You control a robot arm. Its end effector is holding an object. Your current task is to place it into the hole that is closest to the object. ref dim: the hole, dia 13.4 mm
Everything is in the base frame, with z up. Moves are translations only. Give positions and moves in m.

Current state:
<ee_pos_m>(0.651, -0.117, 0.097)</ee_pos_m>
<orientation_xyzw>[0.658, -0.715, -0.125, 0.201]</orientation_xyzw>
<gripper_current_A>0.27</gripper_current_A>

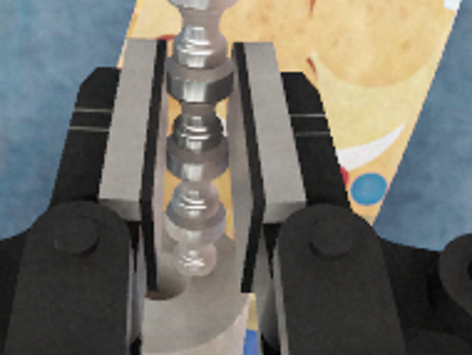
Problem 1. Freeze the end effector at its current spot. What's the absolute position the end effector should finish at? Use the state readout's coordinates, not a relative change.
(0.651, -0.117, 0.097)
